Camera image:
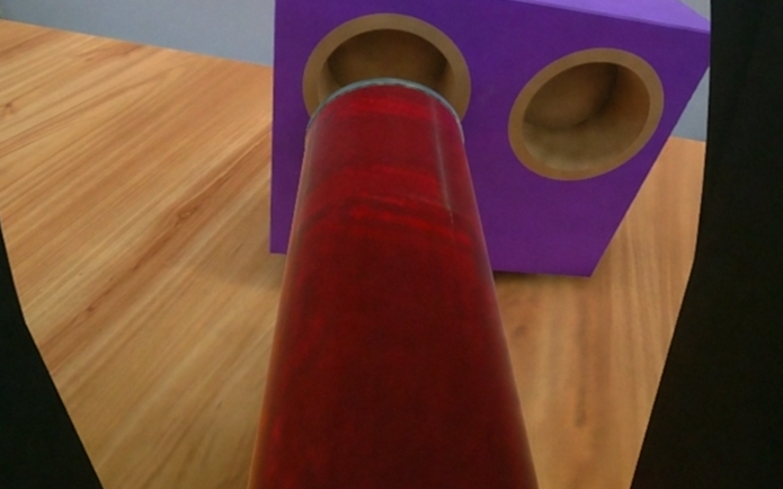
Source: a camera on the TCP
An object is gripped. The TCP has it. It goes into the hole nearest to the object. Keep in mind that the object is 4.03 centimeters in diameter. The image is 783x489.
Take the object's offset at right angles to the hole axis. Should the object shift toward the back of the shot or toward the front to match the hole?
Toward the front
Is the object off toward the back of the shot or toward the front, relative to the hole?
Toward the back
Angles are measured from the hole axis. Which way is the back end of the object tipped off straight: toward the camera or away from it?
The back end is tipped away from the camera.
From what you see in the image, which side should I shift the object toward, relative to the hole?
The right
